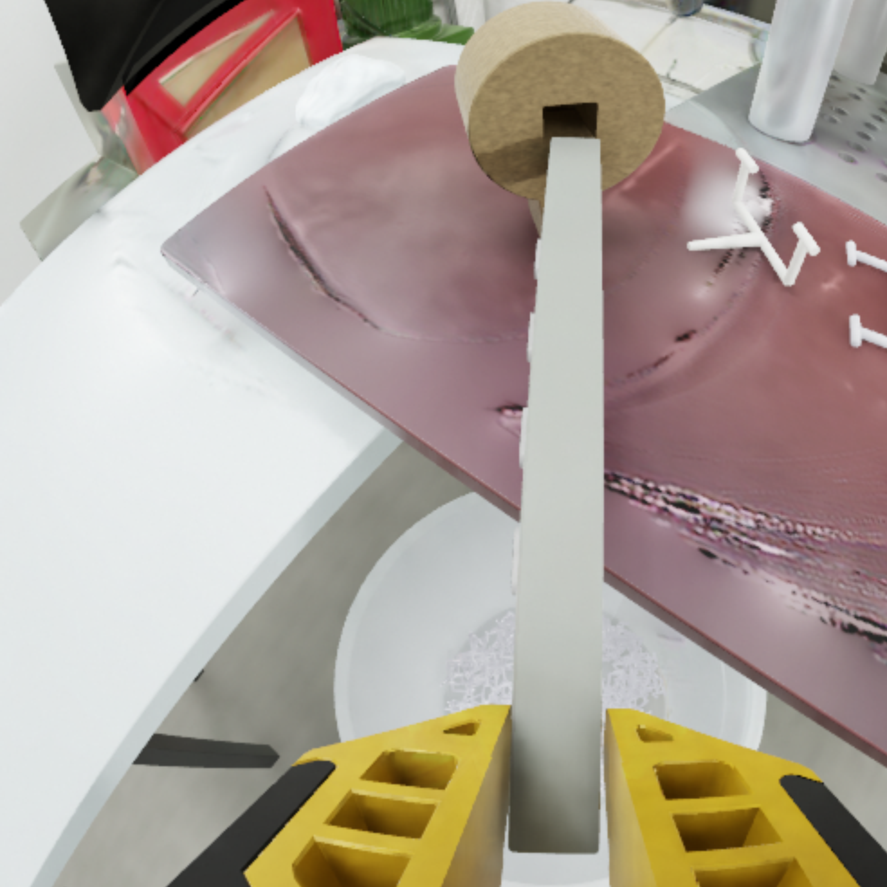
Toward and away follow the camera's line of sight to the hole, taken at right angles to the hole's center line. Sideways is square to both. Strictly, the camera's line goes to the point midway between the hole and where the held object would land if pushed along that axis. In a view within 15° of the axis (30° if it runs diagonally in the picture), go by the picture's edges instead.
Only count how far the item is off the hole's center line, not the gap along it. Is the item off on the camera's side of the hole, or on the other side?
the other side
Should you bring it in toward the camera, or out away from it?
In toward the camera
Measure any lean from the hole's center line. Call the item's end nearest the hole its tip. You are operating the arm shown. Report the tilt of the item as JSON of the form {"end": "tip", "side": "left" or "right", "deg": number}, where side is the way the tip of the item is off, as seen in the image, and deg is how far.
{"end": "tip", "side": "right", "deg": 15}
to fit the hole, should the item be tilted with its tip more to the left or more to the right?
left
